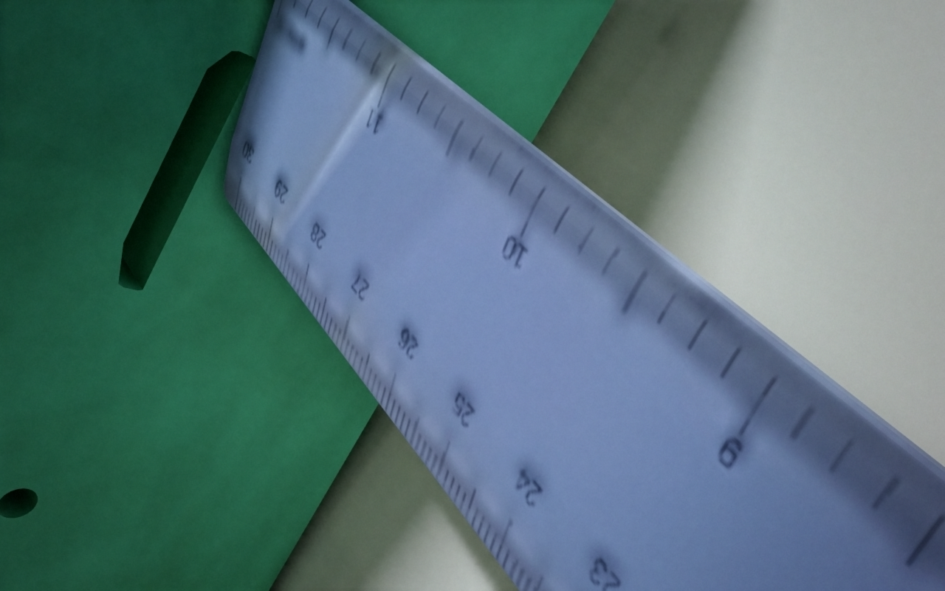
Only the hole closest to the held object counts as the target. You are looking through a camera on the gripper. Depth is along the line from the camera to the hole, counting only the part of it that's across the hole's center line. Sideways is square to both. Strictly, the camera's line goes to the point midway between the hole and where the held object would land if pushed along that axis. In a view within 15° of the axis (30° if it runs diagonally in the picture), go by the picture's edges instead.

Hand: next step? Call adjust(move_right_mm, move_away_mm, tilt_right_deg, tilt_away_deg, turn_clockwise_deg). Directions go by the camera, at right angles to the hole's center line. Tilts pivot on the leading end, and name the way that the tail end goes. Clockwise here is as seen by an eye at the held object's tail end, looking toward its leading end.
adjust(-14.2, 4.3, 1, 0, 11)
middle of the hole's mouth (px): (178, 173)
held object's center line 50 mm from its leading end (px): (461, 304)
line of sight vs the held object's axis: 31°
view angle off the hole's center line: 33°
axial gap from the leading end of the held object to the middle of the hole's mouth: 2.2 mm
